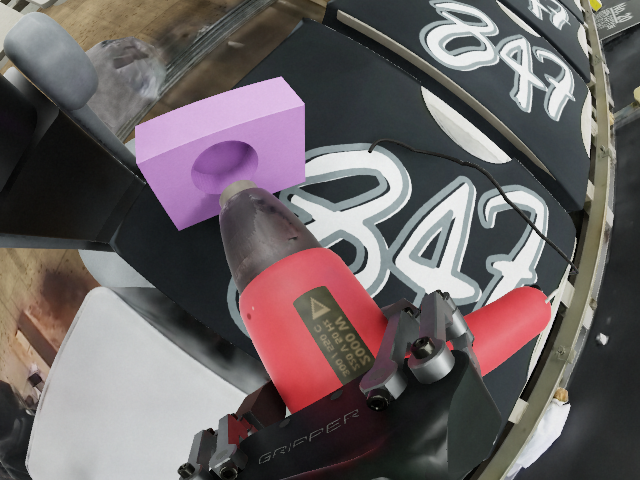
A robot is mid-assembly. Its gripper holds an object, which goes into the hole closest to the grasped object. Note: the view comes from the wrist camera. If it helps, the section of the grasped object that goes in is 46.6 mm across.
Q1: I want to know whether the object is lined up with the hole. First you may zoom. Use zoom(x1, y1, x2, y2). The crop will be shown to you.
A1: zoom(60, 100, 430, 470)
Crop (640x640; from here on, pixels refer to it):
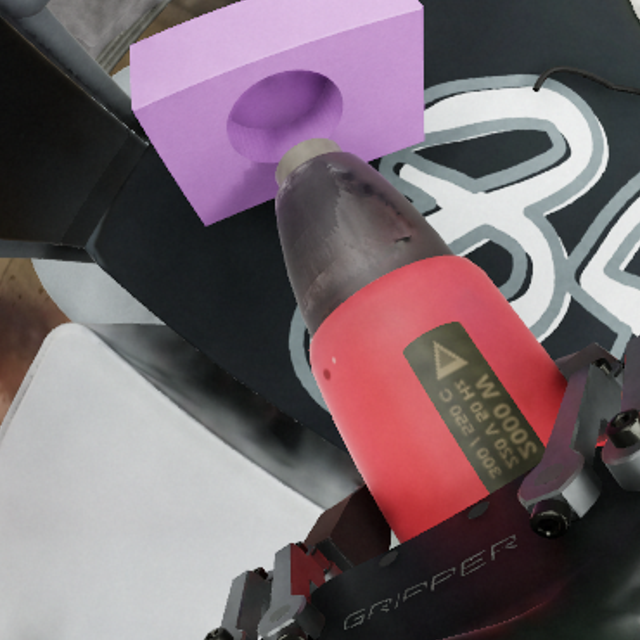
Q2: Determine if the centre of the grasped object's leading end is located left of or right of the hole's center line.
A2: Right
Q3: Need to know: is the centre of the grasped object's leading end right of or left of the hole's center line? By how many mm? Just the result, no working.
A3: Right, 1.9 mm
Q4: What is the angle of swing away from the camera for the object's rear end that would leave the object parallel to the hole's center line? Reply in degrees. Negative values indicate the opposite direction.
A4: 1
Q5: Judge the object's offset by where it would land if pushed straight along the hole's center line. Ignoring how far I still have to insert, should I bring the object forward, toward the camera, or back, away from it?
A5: I should bring it forward.
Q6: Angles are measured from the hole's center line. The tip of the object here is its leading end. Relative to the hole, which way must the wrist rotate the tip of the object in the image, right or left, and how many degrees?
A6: Right, 5 degrees
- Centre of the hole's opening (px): [286, 119]
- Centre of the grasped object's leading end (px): [308, 165]
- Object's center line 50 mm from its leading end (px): [356, 250]
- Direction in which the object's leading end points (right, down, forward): [-0.52, -0.74, 0.43]
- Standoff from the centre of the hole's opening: 14.5 mm
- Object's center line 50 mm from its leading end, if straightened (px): [347, 256]
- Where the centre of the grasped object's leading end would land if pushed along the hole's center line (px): [299, 142]
